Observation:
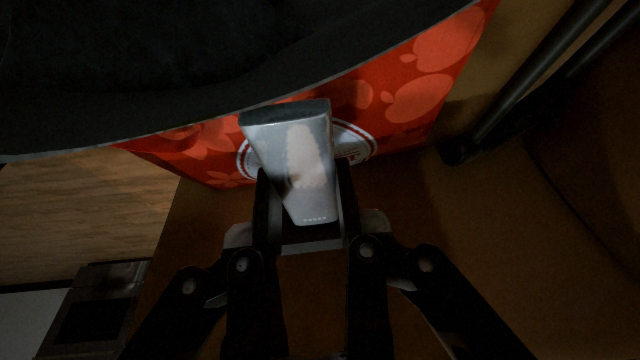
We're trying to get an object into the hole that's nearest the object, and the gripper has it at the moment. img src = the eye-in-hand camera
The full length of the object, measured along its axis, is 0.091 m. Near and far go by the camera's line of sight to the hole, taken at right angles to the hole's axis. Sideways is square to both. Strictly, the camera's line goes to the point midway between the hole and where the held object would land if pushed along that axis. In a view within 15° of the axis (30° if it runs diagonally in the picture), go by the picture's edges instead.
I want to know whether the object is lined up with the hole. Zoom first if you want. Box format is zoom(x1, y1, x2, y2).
zoom(230, 90, 410, 270)
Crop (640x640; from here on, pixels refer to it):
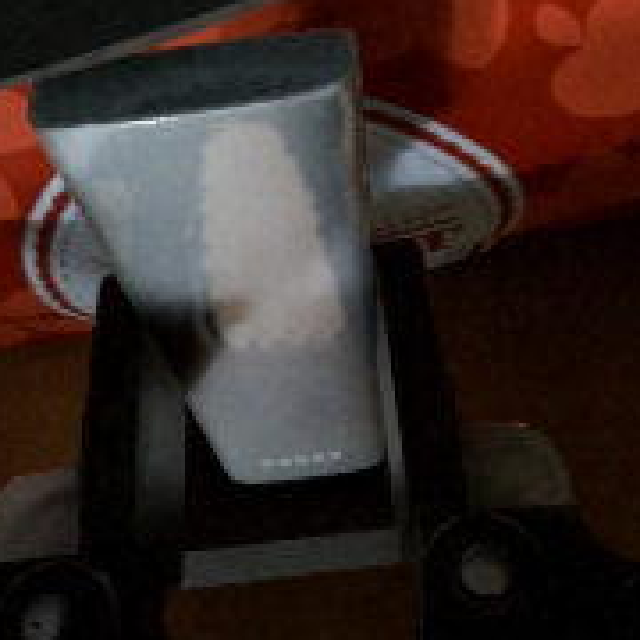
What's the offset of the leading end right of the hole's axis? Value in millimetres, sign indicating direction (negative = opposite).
5
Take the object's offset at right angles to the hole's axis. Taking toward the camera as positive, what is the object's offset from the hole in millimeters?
2 mm
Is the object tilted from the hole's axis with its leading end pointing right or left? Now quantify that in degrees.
Left, 1°
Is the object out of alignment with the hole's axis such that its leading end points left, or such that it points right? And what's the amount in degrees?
Left, 1°
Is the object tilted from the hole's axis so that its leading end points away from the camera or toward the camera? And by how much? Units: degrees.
Away, 1°
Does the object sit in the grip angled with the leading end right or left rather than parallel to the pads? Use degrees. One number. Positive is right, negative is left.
1
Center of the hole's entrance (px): (284, 474)
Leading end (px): (305, 454)
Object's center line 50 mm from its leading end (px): (264, 317)
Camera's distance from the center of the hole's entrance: 15.9 cm
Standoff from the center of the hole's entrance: 10 mm
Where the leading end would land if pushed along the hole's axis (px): (312, 473)
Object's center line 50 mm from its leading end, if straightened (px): (258, 314)
